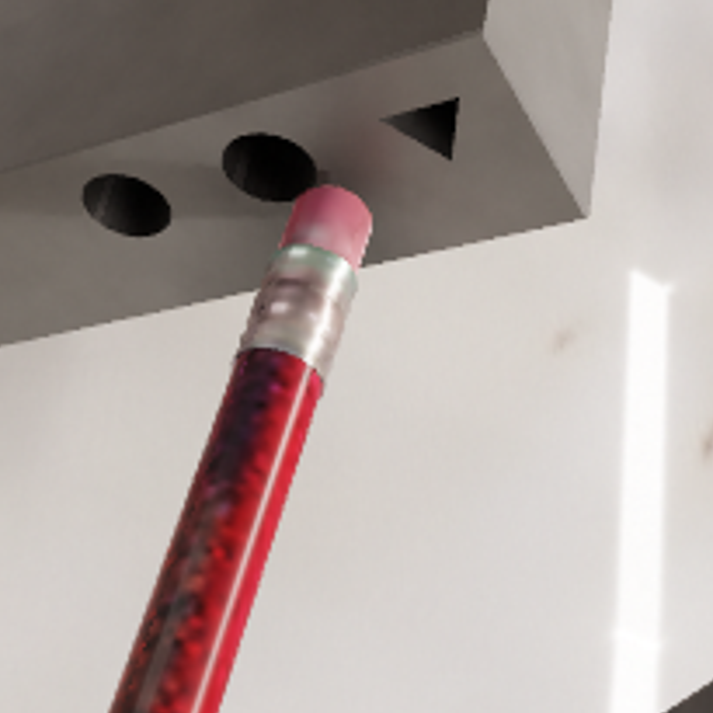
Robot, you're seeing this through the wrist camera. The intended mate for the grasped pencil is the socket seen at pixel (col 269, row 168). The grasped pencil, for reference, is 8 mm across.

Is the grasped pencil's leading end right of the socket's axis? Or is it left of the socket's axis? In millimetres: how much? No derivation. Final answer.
Right, 7 mm
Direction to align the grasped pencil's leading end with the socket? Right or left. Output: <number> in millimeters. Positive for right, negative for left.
-7
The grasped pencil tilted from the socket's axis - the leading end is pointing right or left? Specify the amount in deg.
Right, 4 degrees
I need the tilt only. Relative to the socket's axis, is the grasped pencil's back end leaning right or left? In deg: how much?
Left, 4 degrees
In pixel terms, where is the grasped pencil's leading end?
(335,208)
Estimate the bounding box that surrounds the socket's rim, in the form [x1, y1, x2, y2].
[221, 133, 317, 202]
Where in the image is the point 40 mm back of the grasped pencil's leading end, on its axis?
(203,595)
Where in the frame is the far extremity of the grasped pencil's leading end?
(328,233)
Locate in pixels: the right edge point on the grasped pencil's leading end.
(374,220)
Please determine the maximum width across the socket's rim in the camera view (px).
99 px
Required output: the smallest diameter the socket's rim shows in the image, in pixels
66 px
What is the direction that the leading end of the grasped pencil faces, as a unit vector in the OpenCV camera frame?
[0.25, -0.79, 0.57]
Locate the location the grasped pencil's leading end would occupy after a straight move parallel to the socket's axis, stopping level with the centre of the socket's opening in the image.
(340,189)
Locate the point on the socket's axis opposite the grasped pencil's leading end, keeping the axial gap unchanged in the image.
(264,187)
